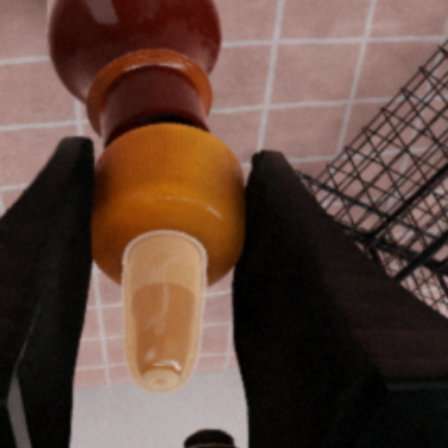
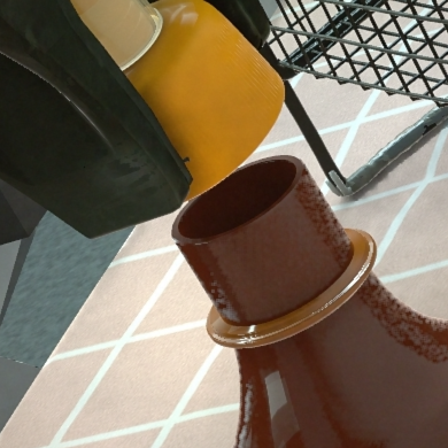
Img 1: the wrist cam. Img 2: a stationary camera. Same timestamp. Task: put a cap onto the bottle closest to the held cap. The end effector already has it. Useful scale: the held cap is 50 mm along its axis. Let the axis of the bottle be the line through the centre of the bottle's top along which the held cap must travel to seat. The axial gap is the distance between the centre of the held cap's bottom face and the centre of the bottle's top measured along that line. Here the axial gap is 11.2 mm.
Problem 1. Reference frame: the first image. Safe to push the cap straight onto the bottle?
Not yet. Tilt the cap's tail end 8.2° right and 5.2° away from the camera, pivoting on its leading end. Then slide it straight on.
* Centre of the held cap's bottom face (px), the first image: [167, 184]
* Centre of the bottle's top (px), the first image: [158, 151]
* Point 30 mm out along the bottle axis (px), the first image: [180, 252]
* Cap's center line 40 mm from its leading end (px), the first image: [166, 338]
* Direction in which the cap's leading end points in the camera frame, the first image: [-0.01, -0.62, 0.78]
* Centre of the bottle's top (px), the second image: [237, 198]
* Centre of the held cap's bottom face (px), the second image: [204, 141]
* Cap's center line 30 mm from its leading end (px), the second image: [95, 7]
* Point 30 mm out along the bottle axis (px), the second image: [149, 46]
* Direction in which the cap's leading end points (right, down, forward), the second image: [0.57, 0.68, 0.46]
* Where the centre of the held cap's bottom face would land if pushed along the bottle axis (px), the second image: [236, 197]
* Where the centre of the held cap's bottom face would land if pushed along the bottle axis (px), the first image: [160, 150]

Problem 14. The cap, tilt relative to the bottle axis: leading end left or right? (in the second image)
Right

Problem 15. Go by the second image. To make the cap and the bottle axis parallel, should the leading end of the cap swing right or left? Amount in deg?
Left, 8.3°
